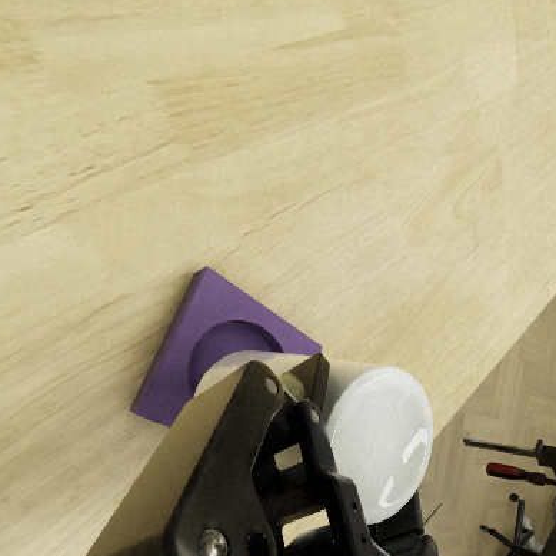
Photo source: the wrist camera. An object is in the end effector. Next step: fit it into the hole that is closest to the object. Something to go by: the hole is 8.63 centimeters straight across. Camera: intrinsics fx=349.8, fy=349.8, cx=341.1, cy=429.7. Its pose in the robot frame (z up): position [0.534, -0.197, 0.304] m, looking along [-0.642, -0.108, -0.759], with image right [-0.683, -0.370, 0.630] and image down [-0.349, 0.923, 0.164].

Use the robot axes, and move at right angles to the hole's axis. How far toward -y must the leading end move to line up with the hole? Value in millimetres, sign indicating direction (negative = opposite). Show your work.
Move toward the bottom of the picture ≈ -25.7 mm, along [-0.25, 0.97, 0.00]
Move away from the viewer ≈ 8.3 mm, along [-0.97, -0.25, 0.00]
y: -25.7 × 0.97 + 8.3 × -0.25 = -27.0 mm
=> +27.0
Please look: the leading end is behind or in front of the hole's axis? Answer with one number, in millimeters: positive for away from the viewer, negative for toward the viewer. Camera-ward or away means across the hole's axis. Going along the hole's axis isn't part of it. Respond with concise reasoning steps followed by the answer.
Leading end at (253, 411), hole at (242, 375)
Gap along the axis ≈ 47.8 mm
Pushed straight in, it lands at (227, 404)
Its miss has a component of 9.9 px toward the viewer
Scale that way ≈ 1.19 px/mm
Offset = 9.9 / 1.19 = 8.3 mm
=> -8.3
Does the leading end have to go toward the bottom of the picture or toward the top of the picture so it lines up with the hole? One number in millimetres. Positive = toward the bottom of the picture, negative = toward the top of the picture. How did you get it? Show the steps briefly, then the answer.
Leading end at (253, 411), hole at (242, 375)
Gap along the axis ≈ 47.8 mm
Pushed straight in, it lands at (227, 404)
Its miss has a component of 31.7 px toward the bottom of the picture
Scale that way ≈ 1.24 px/mm
Offset = 31.7 / 1.24 = 25.6 mm
=> -25.6
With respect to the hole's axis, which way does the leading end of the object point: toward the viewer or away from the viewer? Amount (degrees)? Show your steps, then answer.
Leading end at (253, 411)
50 mm back along its center line: (291, 422)
If it were straight, that would be at (290, 422)
The difference has a component of 0.5 px away from the viewer
At about 1.44 px/mm, that's 0.5 / 1.44 = 0.3 mm
Its rear end leans asin(0.3 / 50) = 0° that way
=> 0°
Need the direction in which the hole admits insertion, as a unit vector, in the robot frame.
[0.00, 0.00, -1.00]
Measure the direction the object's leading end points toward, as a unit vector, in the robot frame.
[0.01, 0.01, -1.00]
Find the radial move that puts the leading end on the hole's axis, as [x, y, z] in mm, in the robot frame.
[-1.6, -26.9, 0.0]
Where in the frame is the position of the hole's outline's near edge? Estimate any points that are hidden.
(187, 362)
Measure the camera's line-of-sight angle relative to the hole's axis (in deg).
24°
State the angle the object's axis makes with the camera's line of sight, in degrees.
27°
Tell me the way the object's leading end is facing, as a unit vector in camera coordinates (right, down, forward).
[-0.64, -0.16, 0.75]
